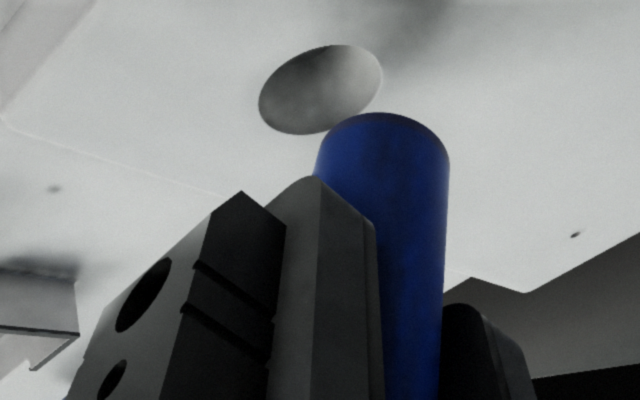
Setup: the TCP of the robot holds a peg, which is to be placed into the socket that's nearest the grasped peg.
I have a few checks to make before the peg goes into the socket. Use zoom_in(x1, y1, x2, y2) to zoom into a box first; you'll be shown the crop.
zoom_in(210, 0, 490, 280)
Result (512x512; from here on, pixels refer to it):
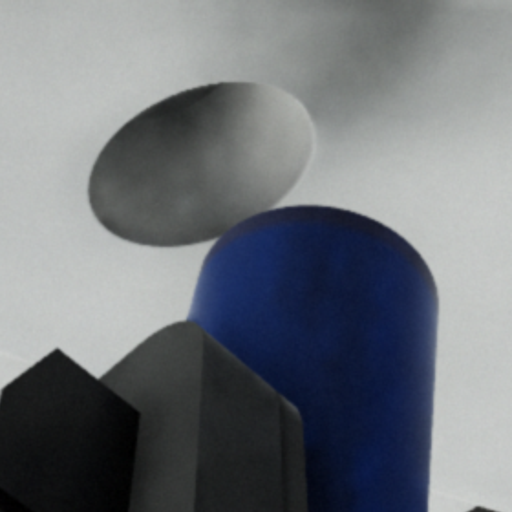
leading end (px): (316, 298)
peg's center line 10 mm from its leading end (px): (299, 403)
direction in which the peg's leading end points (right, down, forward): [0.17, -0.69, 0.71]
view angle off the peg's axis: 41 deg
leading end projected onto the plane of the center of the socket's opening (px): (256, 157)
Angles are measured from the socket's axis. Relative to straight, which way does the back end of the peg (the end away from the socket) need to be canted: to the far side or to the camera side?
Far side
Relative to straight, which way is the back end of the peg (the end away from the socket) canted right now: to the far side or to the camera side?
Camera side
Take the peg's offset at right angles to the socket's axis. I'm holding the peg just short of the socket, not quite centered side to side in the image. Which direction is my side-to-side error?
Rightward.
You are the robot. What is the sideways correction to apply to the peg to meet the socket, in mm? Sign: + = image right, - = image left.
-3.9 mm
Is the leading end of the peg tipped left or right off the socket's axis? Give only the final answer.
right
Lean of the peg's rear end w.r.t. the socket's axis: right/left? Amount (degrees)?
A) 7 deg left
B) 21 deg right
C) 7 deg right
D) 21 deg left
D
